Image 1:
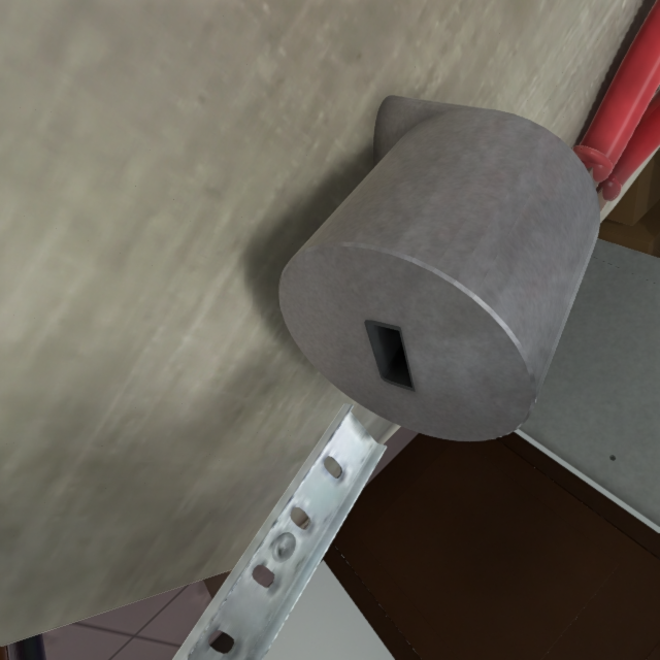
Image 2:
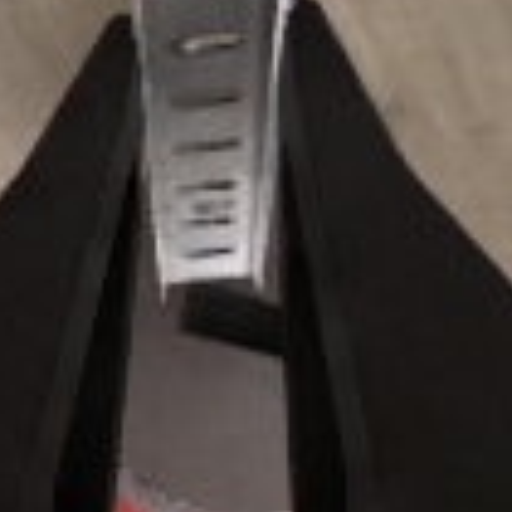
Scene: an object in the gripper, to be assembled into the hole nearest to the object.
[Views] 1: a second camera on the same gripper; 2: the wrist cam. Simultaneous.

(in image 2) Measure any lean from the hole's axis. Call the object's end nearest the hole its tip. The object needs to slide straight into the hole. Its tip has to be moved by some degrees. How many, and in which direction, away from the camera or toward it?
2 degrees, away from the camera.
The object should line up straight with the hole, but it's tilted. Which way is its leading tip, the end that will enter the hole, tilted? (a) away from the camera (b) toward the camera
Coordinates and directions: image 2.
b
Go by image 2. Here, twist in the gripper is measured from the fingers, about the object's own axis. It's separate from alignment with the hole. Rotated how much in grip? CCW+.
+8°
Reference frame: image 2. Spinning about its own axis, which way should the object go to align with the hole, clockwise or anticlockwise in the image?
It should go clockwise.
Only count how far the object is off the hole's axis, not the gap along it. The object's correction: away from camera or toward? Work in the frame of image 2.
Toward the camera.
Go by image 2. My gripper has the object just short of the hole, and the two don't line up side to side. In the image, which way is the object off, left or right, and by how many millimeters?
Left, 7.4 mm
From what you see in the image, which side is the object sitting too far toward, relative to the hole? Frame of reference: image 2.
The left
